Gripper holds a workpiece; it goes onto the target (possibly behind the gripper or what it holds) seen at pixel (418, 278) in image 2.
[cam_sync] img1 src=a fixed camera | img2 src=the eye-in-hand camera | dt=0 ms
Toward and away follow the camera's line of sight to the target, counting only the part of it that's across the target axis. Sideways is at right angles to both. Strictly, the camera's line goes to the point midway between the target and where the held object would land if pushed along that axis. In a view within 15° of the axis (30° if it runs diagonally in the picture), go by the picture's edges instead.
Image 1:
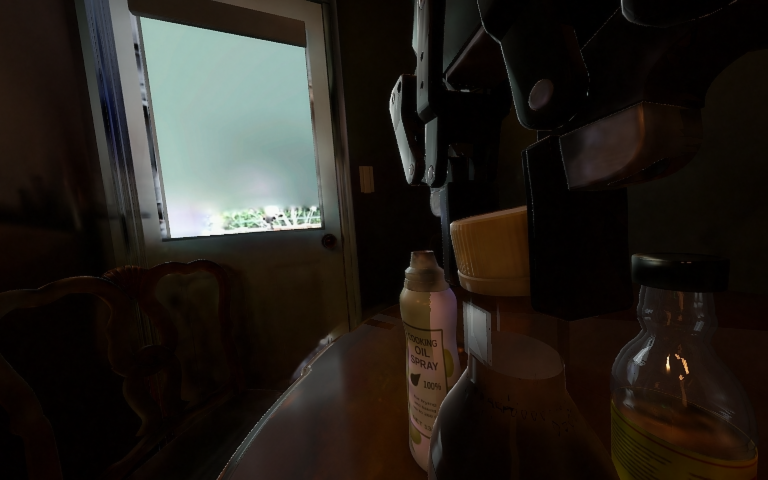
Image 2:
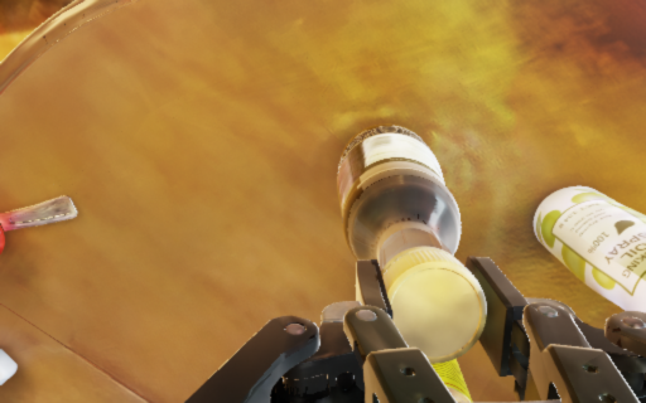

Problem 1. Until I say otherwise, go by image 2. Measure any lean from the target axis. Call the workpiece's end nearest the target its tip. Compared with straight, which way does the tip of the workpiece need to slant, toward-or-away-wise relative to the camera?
Toward the camera
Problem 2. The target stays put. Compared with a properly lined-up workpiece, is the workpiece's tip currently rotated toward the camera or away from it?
The tip is rotated 7.1° away from the camera.
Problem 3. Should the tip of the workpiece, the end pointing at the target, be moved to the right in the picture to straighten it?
Yes
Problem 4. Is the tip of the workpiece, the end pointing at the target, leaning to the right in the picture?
No
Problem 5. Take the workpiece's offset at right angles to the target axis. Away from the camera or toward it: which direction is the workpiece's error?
Away from the camera.
